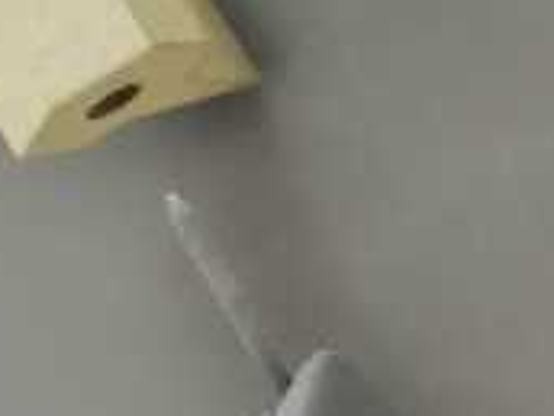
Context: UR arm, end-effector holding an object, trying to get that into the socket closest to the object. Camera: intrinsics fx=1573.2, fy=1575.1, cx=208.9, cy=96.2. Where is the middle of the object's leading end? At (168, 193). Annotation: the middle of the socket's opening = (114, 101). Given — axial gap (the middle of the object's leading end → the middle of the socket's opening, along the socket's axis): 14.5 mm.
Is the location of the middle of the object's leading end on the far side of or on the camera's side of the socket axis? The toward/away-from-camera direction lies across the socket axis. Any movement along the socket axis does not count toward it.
Camera's side
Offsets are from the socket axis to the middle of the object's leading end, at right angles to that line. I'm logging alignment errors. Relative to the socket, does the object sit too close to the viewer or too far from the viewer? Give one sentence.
It sits too close to the viewer.
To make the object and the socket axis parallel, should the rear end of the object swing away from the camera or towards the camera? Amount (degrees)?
0°
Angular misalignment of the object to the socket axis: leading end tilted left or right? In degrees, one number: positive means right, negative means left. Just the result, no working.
0
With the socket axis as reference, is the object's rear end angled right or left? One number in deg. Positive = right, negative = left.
0
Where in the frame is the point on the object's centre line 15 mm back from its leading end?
(238, 310)
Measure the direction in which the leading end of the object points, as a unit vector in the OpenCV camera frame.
[-0.51, -0.83, 0.23]
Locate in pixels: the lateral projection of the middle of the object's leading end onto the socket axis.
(177, 205)
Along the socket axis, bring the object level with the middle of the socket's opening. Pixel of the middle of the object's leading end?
(103, 85)
